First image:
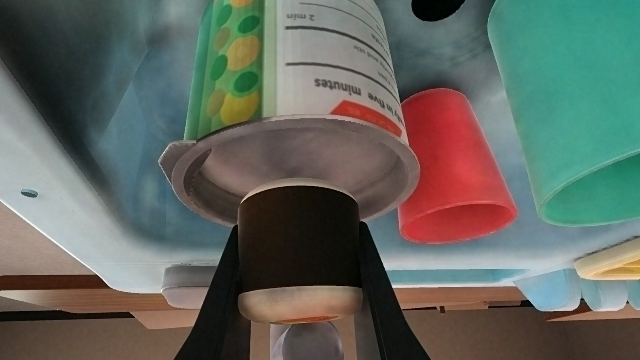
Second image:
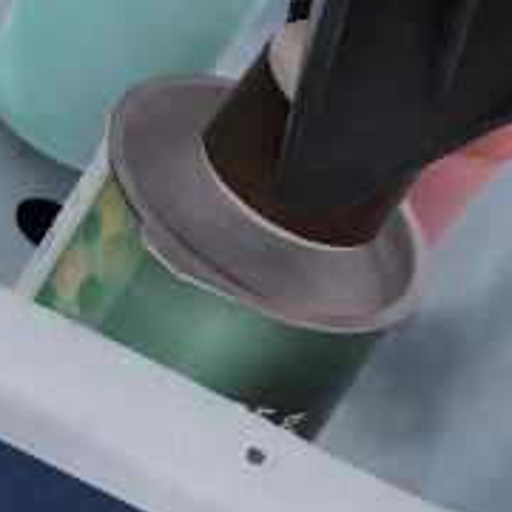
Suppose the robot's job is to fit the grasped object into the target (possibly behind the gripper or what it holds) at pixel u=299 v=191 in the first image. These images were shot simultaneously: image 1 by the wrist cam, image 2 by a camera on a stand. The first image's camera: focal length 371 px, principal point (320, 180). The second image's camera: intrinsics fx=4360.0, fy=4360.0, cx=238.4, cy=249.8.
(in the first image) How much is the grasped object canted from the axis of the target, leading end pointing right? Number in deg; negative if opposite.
0
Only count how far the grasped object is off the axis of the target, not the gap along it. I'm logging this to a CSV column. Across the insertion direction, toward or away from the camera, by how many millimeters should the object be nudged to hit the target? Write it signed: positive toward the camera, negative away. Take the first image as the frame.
2
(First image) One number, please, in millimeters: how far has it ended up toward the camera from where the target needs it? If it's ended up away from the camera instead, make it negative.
-2 mm
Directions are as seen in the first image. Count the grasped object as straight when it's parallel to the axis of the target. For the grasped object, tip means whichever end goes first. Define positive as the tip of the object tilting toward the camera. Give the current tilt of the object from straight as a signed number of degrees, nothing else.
4
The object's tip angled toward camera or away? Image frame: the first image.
toward
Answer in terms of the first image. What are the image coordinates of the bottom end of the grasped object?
(298, 197)
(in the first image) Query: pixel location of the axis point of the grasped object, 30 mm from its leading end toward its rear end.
(302, 309)
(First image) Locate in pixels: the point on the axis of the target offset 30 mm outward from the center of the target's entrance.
(302, 303)
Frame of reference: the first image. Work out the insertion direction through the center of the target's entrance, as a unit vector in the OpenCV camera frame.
[-0.06, -0.88, 0.47]
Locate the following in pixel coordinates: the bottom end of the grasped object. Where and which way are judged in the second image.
(280, 198)
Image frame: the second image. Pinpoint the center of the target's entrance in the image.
(270, 198)
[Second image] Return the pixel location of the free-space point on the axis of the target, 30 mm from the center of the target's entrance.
(346, 80)
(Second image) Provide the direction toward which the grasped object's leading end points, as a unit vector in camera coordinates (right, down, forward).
[-0.50, 0.68, 0.54]
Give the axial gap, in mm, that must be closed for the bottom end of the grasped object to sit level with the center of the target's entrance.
1 mm
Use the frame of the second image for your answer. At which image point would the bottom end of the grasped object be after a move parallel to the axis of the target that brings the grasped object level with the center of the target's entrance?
(278, 201)
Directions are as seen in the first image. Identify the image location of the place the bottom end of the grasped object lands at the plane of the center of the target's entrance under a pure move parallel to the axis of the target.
(298, 194)
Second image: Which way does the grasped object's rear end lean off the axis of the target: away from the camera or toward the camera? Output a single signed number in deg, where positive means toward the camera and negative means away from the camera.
-1
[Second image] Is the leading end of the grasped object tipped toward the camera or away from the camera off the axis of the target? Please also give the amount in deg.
Toward, 1°
